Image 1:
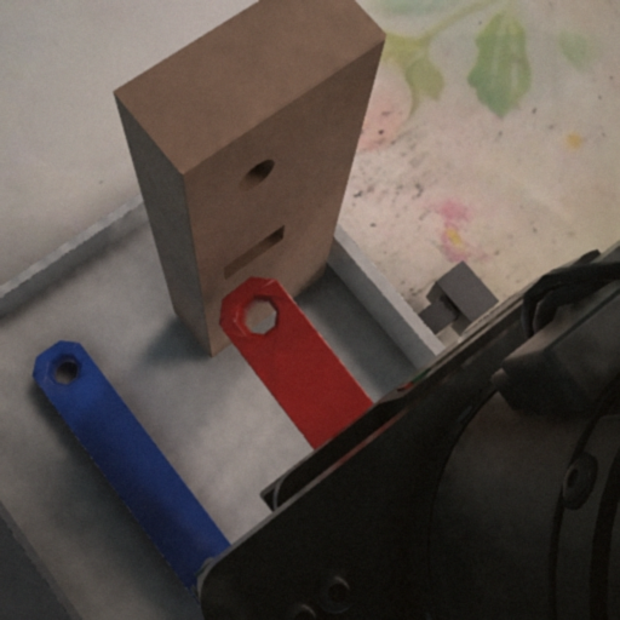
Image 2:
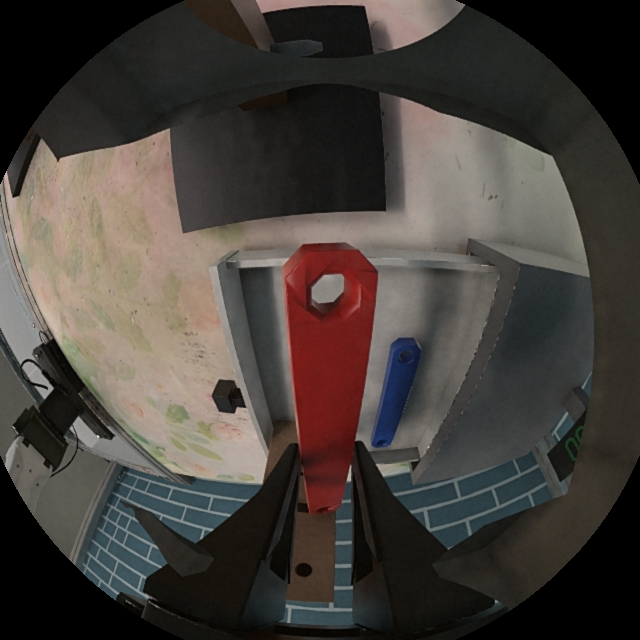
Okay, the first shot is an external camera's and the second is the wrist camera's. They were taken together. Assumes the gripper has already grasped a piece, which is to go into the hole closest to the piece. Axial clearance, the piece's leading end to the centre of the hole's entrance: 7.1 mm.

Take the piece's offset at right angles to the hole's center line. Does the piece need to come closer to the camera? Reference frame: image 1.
No.
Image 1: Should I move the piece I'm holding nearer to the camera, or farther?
I should move it farther.
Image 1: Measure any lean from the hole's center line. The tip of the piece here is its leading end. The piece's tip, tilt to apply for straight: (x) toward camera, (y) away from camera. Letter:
y
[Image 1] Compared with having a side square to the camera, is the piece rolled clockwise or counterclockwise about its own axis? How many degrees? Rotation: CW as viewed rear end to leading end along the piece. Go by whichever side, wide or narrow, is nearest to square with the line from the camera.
4° counterclockwise
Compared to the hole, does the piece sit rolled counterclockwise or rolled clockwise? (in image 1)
counterclockwise
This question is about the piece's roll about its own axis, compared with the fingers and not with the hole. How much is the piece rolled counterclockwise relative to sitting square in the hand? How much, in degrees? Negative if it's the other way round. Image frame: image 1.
15
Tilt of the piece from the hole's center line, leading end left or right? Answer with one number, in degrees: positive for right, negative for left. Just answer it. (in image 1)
1
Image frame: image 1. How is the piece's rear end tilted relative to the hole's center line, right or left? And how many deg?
1° left
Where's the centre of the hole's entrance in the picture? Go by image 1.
x=254, y=252
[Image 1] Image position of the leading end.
x=239, y=290
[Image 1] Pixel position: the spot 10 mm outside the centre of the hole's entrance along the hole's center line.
x=275, y=279
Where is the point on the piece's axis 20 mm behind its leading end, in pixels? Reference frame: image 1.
x=282, y=346
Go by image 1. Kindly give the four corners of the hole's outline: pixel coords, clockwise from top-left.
x=223, y=267, x=284, y=224, x=283, y=238, x=224, y=280
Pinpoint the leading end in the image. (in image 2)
x=323, y=507
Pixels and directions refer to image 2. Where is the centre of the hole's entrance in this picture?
x=308, y=505
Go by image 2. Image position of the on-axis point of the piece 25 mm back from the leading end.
x=324, y=496
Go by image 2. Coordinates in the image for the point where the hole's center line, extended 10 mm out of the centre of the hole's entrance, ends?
x=307, y=502
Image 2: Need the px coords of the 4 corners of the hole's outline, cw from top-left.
x=293, y=498, x=324, y=499, x=323, y=513, x=292, y=511
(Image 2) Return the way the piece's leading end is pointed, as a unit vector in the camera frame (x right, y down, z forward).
[0.00, 0.88, 0.47]
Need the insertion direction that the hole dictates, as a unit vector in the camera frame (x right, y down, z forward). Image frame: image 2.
[0.02, 0.87, 0.50]
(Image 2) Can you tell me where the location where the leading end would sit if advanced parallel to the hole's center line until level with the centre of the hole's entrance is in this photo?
x=323, y=509
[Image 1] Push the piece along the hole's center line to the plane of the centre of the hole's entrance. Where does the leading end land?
x=223, y=271
